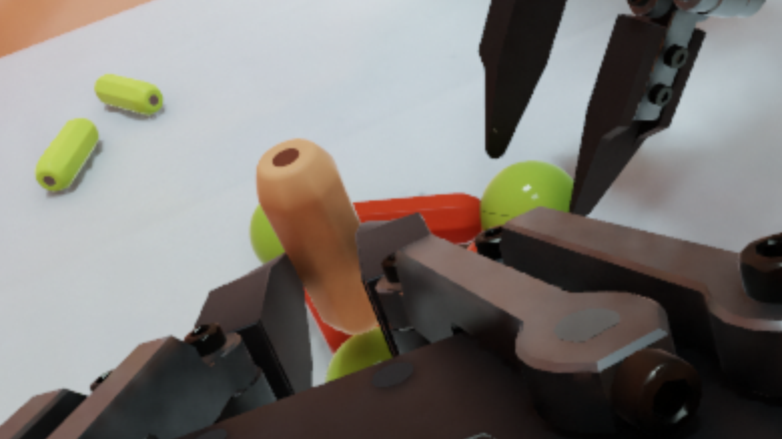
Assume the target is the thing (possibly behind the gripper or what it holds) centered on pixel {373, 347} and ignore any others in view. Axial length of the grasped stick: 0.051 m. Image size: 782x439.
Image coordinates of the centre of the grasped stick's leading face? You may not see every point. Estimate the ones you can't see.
(361, 315)
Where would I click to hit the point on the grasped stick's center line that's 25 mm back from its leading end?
(328, 245)
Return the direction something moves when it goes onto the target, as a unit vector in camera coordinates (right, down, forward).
[0.20, 0.72, 0.66]
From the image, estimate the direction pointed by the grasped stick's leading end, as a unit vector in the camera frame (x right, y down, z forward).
[0.29, 0.67, 0.68]
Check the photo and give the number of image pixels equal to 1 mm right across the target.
3.8
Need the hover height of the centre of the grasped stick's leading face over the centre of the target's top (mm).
9.8
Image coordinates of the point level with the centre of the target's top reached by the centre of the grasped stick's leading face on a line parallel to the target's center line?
(369, 341)
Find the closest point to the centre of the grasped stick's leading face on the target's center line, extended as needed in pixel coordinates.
(365, 321)
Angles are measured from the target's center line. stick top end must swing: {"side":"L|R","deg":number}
{"side":"R","deg":5.5}
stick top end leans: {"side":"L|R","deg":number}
{"side":"L","deg":5.5}
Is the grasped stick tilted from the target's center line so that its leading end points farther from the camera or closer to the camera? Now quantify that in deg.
1.5° farther
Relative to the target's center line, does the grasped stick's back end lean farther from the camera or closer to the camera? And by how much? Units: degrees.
1.5° closer
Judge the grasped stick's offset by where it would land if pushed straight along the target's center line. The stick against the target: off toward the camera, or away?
away
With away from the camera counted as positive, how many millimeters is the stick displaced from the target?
2.6 mm
